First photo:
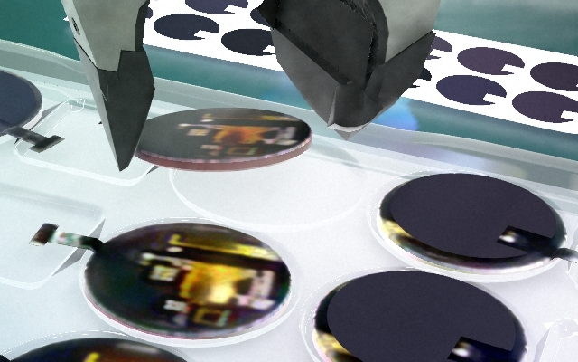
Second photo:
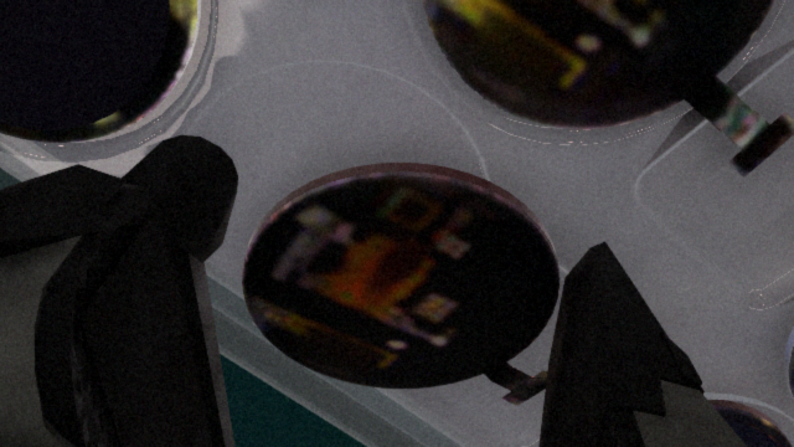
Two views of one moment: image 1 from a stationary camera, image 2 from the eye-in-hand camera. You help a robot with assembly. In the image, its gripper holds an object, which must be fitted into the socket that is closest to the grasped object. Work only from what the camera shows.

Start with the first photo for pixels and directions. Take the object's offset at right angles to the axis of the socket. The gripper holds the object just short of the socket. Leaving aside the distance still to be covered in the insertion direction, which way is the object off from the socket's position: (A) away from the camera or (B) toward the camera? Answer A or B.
A

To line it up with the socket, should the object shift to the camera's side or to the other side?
the camera's side

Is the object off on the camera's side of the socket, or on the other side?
the other side

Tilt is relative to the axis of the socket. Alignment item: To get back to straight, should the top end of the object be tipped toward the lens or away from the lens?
The top end should be tipped 10° toward the lens.

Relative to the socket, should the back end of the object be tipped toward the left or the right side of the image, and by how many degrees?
Toward the right side, 5 degrees

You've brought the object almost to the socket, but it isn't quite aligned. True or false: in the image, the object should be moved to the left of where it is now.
False

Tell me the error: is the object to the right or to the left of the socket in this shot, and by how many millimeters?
To the left, 12.4 millimeters
